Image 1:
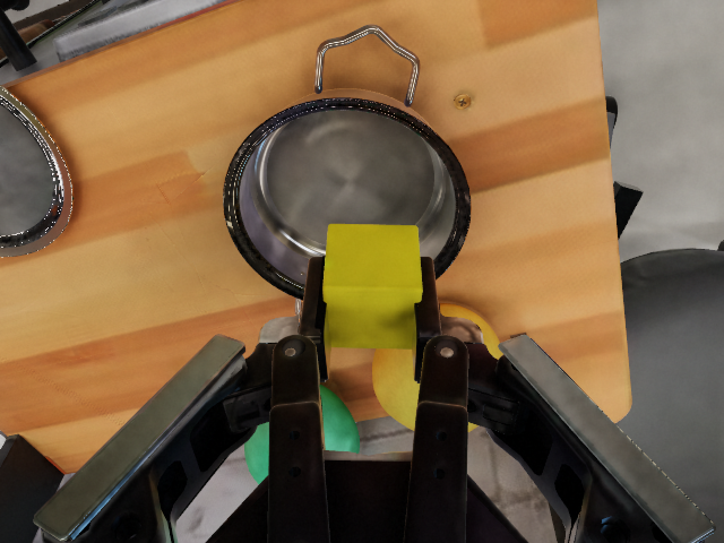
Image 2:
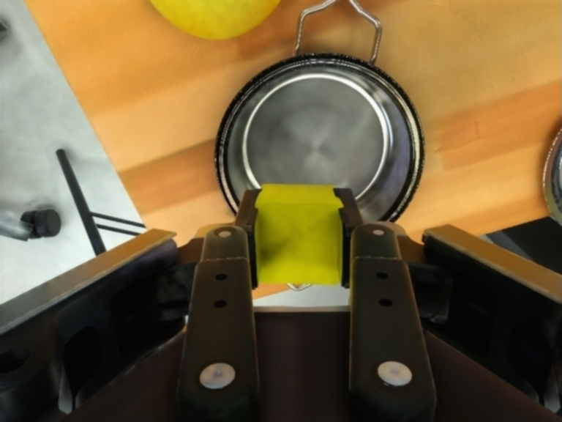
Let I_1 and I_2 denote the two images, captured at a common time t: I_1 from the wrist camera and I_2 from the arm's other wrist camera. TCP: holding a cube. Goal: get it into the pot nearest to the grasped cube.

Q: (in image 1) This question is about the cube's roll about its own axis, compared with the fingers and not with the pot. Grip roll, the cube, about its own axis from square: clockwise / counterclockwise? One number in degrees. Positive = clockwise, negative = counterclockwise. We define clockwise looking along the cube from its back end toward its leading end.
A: +2
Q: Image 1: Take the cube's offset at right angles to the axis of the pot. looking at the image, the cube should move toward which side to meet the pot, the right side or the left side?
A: the left side
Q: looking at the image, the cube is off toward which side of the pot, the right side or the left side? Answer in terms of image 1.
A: the right side
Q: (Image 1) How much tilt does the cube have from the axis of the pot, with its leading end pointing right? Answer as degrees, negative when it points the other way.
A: -2
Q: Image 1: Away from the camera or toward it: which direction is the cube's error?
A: Toward the camera.
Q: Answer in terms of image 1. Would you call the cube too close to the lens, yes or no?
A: Yes
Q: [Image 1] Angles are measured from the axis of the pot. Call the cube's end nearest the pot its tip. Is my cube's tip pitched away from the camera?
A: No.
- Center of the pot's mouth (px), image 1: (346, 217)
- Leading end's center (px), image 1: (371, 255)
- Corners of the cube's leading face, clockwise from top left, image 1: (328, 221), (418, 223), (411, 285), (330, 283)
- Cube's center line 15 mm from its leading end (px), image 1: (371, 287)
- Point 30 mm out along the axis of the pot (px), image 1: (341, 262)
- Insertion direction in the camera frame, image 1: [0.04, -0.62, 0.78]
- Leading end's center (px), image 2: (297, 219)
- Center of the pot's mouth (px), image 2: (319, 164)
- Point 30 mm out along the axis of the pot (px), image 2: (324, 186)
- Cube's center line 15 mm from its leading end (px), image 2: (297, 231)
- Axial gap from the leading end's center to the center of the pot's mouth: 0.0390 m
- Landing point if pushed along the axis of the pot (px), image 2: (295, 185)
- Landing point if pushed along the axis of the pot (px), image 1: (374, 195)
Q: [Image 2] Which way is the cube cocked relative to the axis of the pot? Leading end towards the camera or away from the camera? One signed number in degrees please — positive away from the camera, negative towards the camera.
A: +7
